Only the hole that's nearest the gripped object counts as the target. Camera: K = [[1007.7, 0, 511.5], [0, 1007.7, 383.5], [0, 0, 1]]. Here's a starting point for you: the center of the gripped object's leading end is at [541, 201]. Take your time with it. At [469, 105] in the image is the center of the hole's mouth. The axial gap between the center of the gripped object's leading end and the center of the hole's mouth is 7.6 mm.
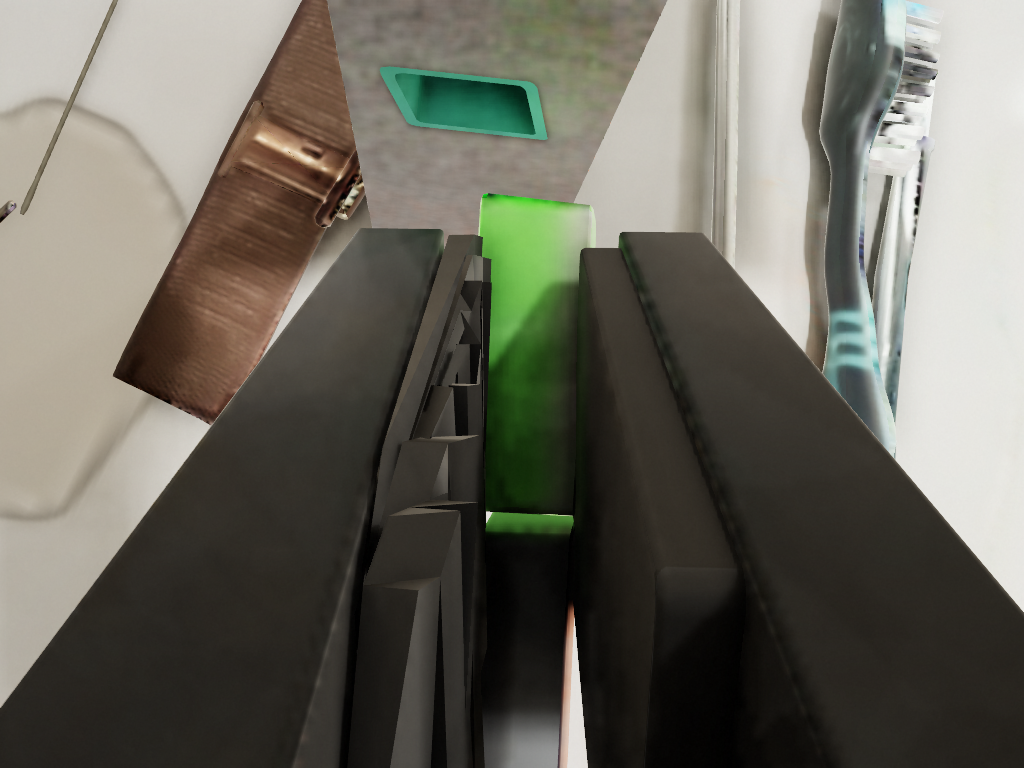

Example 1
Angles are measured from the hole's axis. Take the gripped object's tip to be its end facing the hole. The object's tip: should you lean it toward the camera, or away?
away

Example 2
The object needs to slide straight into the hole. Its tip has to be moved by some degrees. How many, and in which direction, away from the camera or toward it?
4 degrees, away from the camera.

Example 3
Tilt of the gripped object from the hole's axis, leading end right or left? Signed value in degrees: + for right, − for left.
-2

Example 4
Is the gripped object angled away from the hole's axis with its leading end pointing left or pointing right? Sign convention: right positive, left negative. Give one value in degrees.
-2

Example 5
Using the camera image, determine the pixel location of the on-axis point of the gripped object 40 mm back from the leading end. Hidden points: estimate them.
[519, 695]

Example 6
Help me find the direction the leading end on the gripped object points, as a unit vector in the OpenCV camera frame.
[0.05, -1.00, 0.07]

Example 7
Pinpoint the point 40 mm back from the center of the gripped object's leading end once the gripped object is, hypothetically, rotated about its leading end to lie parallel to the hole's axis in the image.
[504, 701]

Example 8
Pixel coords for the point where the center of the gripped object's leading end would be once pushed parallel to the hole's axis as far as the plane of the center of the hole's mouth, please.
[547, 114]

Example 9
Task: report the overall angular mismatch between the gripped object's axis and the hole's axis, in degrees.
4 degrees
